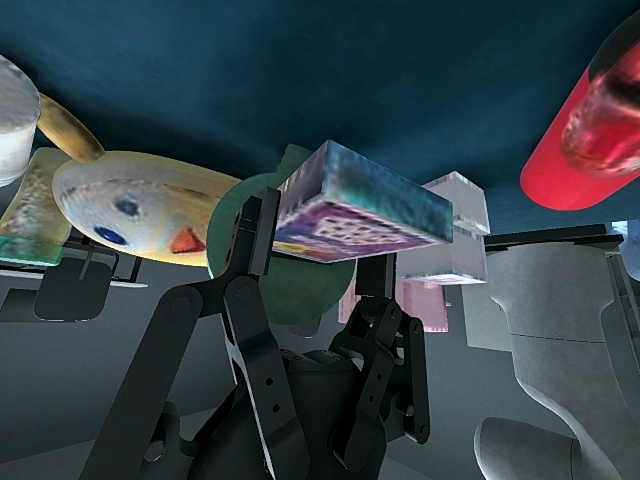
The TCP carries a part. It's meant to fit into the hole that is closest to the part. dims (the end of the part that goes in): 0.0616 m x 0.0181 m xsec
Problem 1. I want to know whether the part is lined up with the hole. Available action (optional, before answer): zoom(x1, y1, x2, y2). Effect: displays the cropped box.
zoom(190, 100, 450, 360)
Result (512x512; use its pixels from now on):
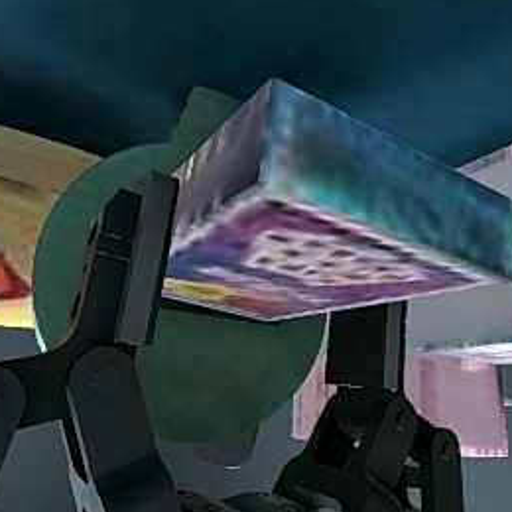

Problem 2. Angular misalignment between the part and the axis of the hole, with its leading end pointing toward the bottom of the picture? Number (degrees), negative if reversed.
-3

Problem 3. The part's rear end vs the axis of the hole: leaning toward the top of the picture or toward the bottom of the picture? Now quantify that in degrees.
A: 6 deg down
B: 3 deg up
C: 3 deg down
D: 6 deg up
C

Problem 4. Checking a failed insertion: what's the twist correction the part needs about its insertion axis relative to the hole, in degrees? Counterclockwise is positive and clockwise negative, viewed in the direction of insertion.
3°

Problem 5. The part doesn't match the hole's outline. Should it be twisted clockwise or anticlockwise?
anticlockwise

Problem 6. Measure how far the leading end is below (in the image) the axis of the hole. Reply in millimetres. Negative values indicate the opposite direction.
0

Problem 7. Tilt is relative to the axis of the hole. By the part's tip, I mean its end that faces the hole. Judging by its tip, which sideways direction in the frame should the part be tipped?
Right

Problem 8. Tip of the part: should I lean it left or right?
Right.
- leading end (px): (197, 279)
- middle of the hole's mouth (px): (200, 281)
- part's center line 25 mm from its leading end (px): (231, 266)
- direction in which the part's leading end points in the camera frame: [-0.52, 0.17, 0.84]
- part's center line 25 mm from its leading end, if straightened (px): (224, 261)
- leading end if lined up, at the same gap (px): (204, 279)
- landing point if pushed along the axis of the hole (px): (194, 282)
